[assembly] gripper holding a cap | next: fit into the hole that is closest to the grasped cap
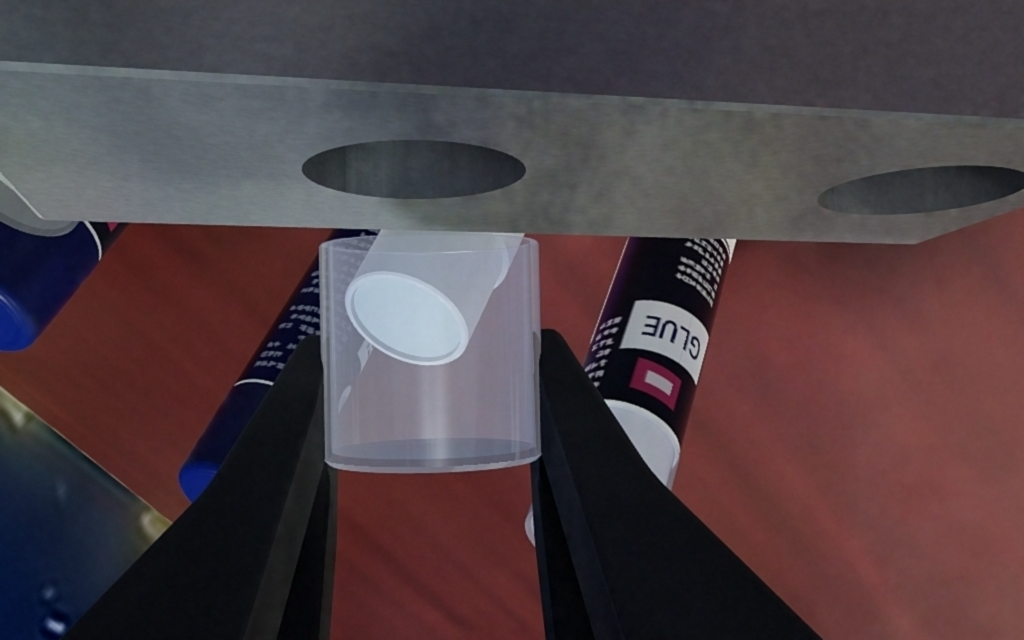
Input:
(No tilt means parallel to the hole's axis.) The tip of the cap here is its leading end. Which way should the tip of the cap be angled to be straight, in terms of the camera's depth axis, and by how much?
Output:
Away from the camera, 6°
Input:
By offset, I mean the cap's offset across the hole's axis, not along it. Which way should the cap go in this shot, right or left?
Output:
It should go left.
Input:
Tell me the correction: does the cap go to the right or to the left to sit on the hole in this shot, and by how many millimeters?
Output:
To the left, 2 millimeters
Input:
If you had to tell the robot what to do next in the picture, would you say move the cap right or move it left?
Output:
I'd say move it left.
